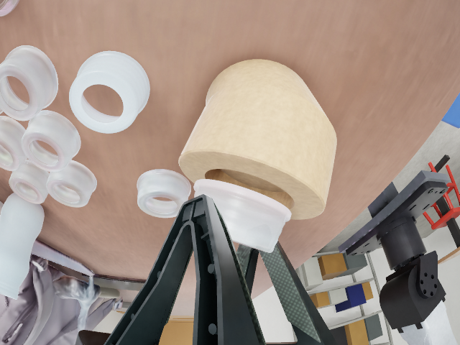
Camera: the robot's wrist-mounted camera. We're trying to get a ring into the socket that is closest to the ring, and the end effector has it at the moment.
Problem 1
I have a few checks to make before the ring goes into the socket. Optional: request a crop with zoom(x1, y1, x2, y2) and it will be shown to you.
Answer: zoom(150, 80, 360, 290)
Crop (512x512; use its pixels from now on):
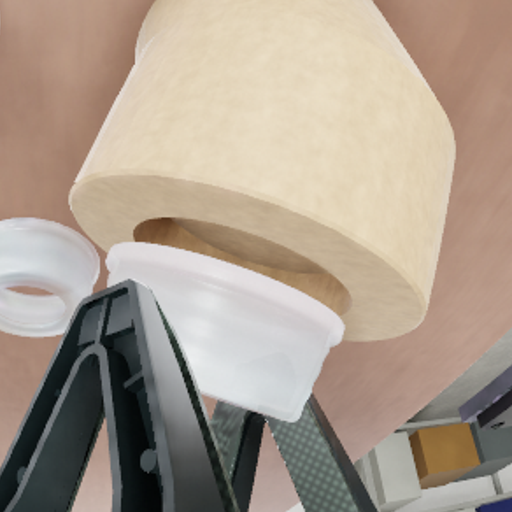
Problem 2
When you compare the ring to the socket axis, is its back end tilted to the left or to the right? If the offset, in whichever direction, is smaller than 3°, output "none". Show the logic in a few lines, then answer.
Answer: Leading end at [226, 292]
10 mm back along its center line: [207, 345]
If it were straight, that would be at [207, 344]
The difference has a component of 0.7 px to the right
At about 5.67 px/mm, that's 0.7 / 5.67 = 0.1 mm
Its back end leans asin(0.1 / 10) = 1° that way, so its leading end points to the left
Answer: none
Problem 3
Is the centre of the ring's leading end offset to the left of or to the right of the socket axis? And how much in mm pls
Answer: 1.4 mm left
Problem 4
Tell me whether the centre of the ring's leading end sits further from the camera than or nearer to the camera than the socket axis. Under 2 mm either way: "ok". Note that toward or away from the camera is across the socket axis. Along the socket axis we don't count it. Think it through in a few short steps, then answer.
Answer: Leading end at [226, 292], socket at [240, 274]
Gap along the axis ≈ 6.6 mm
Pushed straight in, it lands at [237, 260]
Its miss has a component of 13.0 px nearer to the camera
Scale that way ≈ 1.63 px/mm
Offset = 13.0 / 1.63 = 8.0 mm
Answer: Nearer
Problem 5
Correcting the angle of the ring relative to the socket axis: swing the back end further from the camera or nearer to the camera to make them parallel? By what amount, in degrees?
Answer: 4° nearer
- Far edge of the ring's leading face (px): [219, 311]
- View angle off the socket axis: 73°
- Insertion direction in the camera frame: [0.34, -0.87, 0.35]
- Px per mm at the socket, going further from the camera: 1.5
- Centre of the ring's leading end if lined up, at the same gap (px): [229, 305]
